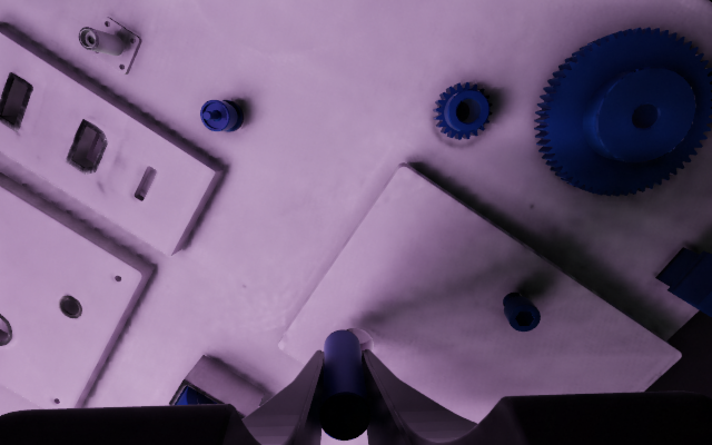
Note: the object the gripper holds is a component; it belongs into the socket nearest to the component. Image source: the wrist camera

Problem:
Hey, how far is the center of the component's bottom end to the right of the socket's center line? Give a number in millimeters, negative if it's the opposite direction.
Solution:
-5.6
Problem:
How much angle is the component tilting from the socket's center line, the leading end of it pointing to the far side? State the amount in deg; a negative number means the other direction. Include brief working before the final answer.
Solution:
If it were straight, the component would be seen about 34° from end-on
It's seen about 24° from end-on
Its tail end leans 34 - 24 = 10° to the near side, so its leading end points to the far side
Final answer: +10
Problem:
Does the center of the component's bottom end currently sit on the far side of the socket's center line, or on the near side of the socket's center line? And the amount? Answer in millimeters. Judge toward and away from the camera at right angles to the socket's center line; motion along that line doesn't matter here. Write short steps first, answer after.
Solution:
Leading end at (342, 346), socket at (355, 344)
Gap along the axis ≈ 15.2 mm
Pushed straight in, it lands at (346, 328)
Its miss has a component of 14.3 px to the near side
Scale that way ≈ 1.88 px/mm
Offset = 14.3 / 1.88 = 7.6 mm
Final answer: 7.6 mm to the near side
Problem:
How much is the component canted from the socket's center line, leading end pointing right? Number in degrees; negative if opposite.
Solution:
-7
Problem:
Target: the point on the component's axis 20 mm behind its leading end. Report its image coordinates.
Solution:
(343, 369)
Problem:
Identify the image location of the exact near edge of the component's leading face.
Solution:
(344, 329)
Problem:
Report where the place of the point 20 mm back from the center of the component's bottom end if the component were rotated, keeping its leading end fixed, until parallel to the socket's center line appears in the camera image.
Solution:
(335, 377)
